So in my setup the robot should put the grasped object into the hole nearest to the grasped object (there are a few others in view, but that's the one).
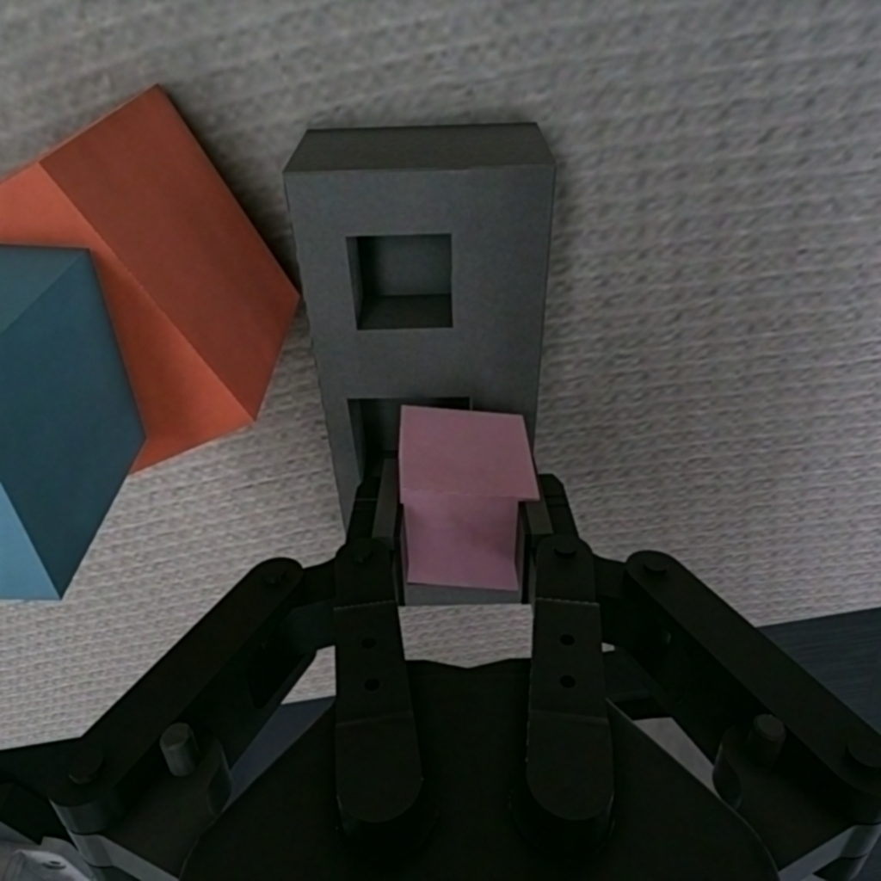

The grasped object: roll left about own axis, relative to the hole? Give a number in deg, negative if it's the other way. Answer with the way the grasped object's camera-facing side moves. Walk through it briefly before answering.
Across its leading end, its midline runs from [398, 453] to [514, 461]
Matched to the hole, that would run from [398, 458] to [515, 456]
So it's rolled about 7° right
Final answer: -7

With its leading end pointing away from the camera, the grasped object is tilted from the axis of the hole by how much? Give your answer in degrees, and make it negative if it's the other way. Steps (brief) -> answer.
Leading end at [457, 457]
30 mm back along its center line: [459, 529]
If it were straight, that would be at [460, 530]
The difference has a component of 1.2 px toward the camera
At about 2.61 px/mm, that's 1.2 / 2.61 = 0.5 mm
Its rear end leans asin(0.5 / 30) = 1° that way, so its leading end points away from the camera
Final answer: 1

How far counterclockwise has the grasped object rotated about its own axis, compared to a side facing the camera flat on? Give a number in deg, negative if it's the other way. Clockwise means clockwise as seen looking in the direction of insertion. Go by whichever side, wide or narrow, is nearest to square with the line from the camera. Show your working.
Across its leading end, its midline runs from [398, 453] to [514, 461]
Square to the camera, that would run from [399, 459] to [515, 455]
So it's rolled about 7° clockwise
Final answer: -7

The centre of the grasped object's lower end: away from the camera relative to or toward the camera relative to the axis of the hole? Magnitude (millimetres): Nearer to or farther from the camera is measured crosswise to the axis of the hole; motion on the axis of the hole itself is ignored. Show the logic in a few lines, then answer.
Leading end at [457, 457], hole at [413, 446]
Gap along the axis ≈ 8.0 mm
Pushed straight in, it lands at [456, 440]
Its miss has a component of 5.4 px toward the camera
Scale that way ≈ 2.49 px/mm
Offset = 5.4 / 2.49 = 2.2 mm
Final answer: toward, 2.2 mm
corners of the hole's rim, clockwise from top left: [346, 398], [472, 395], [472, 488], [360, 491]
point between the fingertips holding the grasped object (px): [459, 498]
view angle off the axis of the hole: 39°
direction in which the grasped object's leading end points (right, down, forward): [0.00, -0.62, 0.79]
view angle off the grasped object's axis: 40°
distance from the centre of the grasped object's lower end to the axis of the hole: 13.7 mm
